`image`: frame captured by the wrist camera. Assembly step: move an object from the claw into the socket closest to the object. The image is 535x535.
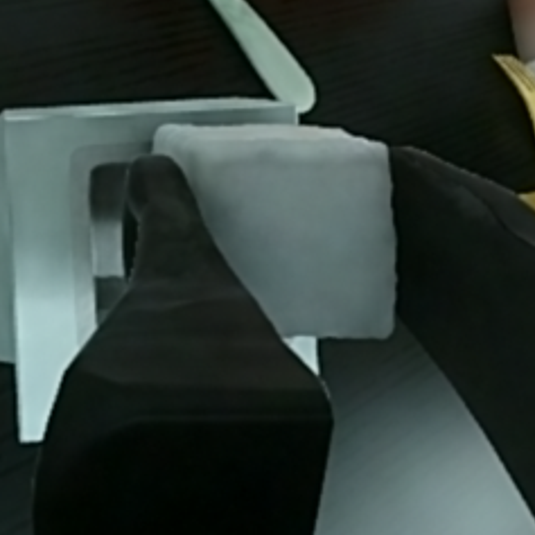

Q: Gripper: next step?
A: Turn the object 3 degrees counterclockwise, as seen from its tail end. Shift the object 10.0 mm left and 8.9 mm toward the bottom of the picture. Then push it straight in.

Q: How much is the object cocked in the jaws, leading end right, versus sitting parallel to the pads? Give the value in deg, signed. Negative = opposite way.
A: 0
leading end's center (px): (232, 205)
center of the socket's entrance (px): (180, 246)
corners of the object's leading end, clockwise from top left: (149, 123), (314, 124), (318, 289), (150, 287)
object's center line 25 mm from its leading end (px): (284, 234)
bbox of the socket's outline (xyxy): [86, 153, 276, 342]
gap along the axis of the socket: 2.2 mm
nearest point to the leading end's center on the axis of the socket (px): (183, 249)
